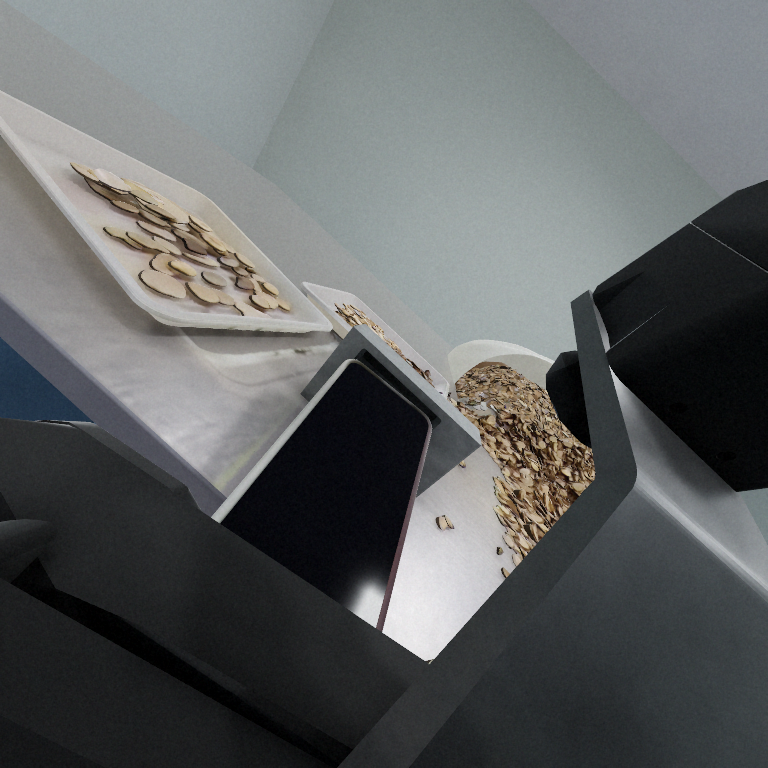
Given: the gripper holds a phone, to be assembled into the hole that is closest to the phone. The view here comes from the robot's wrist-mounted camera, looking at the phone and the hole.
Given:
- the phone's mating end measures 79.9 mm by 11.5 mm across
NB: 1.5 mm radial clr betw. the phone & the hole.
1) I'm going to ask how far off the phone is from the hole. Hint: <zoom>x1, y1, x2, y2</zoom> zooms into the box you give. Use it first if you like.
<zoom>180, 280, 540, 640</zoom>
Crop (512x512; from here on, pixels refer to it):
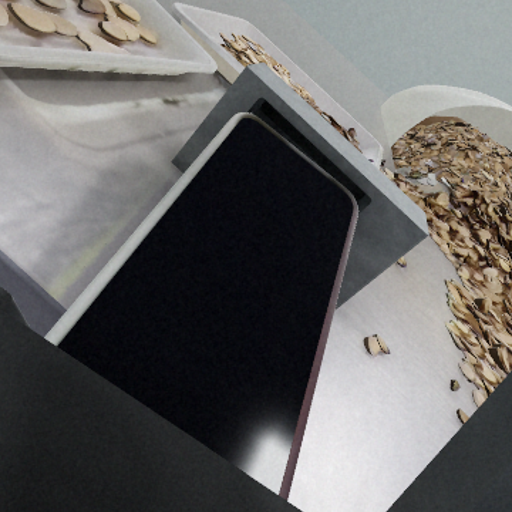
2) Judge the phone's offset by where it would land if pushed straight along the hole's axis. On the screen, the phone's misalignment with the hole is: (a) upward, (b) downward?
(a) upward
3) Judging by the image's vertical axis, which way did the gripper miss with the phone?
Up
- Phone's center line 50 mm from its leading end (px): [265, 226]
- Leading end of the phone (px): [299, 158]
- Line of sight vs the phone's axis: 39°
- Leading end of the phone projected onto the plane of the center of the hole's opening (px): [303, 153]
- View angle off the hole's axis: 20°
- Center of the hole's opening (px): [308, 157]
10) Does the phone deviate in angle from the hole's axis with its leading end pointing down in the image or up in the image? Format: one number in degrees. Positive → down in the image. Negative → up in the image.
-19
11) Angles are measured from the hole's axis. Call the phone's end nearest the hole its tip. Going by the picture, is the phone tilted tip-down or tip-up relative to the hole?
tip-up
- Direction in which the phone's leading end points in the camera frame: [0.30, -0.55, 0.78]
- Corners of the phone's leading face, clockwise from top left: [253, 110], [355, 193], [341, 203], [242, 123]
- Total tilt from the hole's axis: 19°
